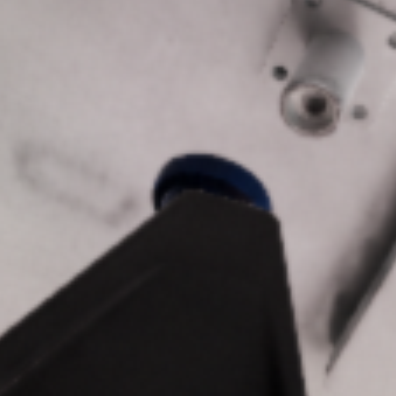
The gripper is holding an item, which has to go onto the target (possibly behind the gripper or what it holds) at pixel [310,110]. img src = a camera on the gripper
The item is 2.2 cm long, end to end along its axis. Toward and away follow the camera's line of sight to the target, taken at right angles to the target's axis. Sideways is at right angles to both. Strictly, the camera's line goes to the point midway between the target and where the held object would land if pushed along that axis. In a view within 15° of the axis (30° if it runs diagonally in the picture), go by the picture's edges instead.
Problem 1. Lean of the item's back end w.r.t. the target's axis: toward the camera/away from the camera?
away
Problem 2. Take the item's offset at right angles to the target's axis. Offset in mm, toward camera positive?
-6 mm
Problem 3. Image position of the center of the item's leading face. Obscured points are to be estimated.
[215, 193]
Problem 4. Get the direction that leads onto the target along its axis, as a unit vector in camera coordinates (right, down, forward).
[0.25, -0.58, 0.77]
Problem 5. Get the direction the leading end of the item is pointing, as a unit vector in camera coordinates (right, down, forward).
[0.26, -0.77, 0.58]
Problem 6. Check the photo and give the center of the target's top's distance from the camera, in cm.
16.0 cm
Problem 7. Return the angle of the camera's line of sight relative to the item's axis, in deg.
52°
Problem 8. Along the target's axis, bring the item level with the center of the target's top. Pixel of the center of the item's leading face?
[253, 125]
